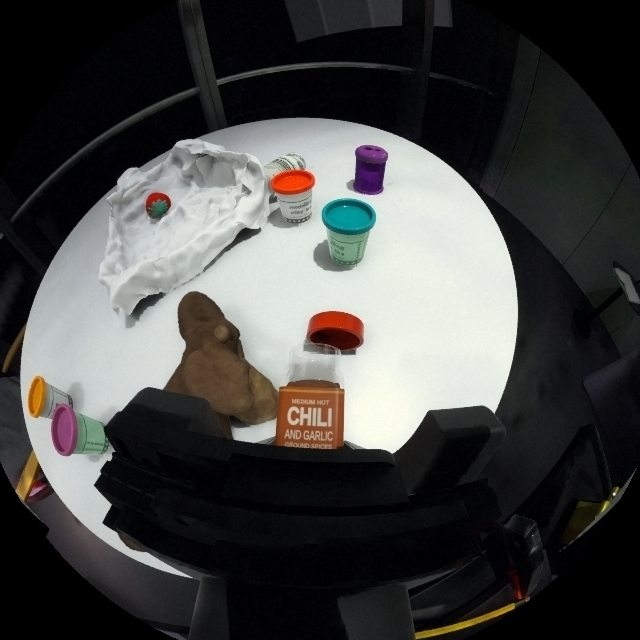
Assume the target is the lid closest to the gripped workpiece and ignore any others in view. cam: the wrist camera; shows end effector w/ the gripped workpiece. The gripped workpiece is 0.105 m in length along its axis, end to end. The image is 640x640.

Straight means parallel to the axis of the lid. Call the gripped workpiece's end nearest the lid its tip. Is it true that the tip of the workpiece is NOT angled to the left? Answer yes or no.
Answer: no
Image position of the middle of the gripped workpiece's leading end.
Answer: (315, 352)
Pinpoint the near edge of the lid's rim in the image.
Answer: (337, 329)
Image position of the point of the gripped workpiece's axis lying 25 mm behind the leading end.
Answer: (313, 385)
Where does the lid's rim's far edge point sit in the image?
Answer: (332, 349)
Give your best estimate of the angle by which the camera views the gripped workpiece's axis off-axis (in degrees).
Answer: 71
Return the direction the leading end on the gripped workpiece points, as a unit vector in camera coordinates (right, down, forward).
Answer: [0.04, -0.89, 0.46]
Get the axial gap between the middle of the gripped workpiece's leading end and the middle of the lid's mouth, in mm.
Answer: 11.5
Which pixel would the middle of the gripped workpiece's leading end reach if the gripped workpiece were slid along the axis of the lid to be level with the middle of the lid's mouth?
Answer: (317, 338)
